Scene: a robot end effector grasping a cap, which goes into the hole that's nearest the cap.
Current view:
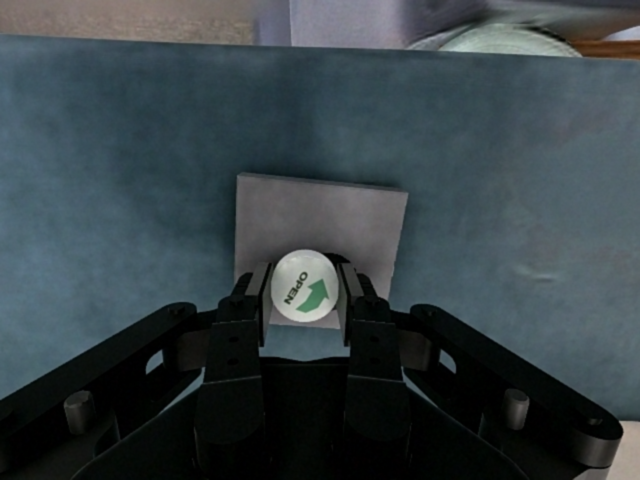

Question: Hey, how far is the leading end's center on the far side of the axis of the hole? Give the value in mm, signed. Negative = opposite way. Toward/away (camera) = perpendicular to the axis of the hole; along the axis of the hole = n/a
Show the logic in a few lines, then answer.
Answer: Leading end at (304,281), hole at (326,282)
Gap along the axis ≈ 3.7 mm
Pushed straight in, it lands at (304,278)
Its miss has a component of 6.2 px towards the camera
Scale that way ≈ 1.78 px/mm
Offset = 6.2 / 1.78 = 3.5 mm
Answer: -3.5
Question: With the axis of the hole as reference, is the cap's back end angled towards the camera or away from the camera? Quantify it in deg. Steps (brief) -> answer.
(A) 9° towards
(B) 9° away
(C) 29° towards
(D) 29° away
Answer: Leading end at (304,281)
10 mm back along its center line: (304,287)
If it were straight, that would be at (304,290)
The difference has a component of 2.8 px towards the camera
At about 1.93 px/mm, that's 2.8 / 1.93 = 1.5 mm
Its back end leans asin(1.5 / 10) = 9° that way, so its leading end points away from the camera
Answer: A
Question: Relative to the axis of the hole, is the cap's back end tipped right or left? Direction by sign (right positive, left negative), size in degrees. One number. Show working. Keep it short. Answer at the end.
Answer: Leading end at (304,281)
10 mm back along its center line: (304,287)
If it were straight, that would be at (304,290)
The difference has a component of 0.3 px right
At about 2.14 px/mm, that's 0.3 / 2.14 = 0.1 mm
Its back end leans asin(0.1 / 10) = 1° that way, so its leading end points left
Answer: +1
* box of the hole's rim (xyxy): [293, 252, 358, 311]
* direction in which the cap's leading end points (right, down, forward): [-0.04, -0.18, 0.98]
